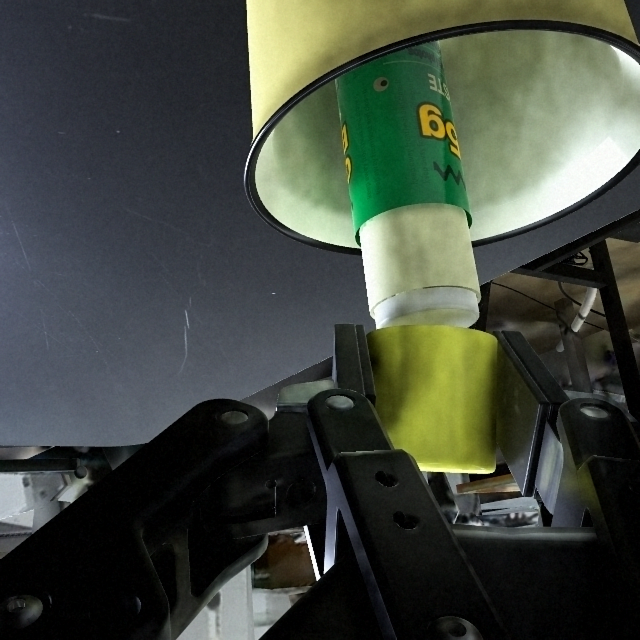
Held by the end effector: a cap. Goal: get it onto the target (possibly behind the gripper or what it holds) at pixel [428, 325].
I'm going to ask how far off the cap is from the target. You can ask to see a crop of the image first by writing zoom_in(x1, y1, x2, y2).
zoom_in(290, 260, 570, 540)
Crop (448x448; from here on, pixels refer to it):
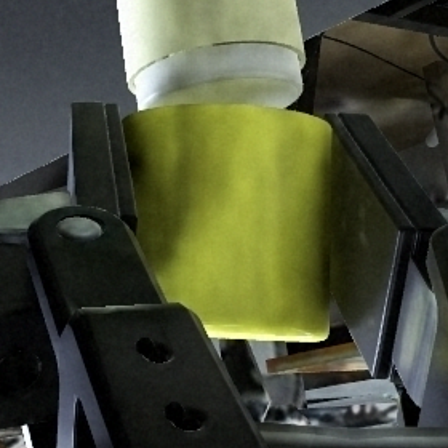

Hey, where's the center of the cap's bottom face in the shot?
[224, 126]

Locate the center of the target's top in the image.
[221, 105]

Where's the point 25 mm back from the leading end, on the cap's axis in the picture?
[220, 300]

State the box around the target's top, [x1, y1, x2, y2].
[140, 76, 304, 130]

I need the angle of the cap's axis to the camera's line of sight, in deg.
78°

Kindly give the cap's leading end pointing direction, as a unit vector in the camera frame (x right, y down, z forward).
[0.06, -0.97, 0.22]

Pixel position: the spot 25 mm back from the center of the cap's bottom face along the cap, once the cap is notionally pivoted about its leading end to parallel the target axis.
[250, 298]

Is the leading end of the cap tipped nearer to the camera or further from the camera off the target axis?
nearer

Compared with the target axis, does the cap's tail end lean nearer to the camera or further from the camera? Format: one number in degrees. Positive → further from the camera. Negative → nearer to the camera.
+4

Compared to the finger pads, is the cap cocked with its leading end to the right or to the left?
right

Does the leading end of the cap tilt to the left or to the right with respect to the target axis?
right

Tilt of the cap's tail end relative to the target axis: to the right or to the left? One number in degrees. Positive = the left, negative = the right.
+10

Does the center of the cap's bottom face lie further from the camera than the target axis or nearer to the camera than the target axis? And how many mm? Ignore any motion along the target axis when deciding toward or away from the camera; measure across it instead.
nearer, 5 mm

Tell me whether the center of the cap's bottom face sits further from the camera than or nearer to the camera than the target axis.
nearer
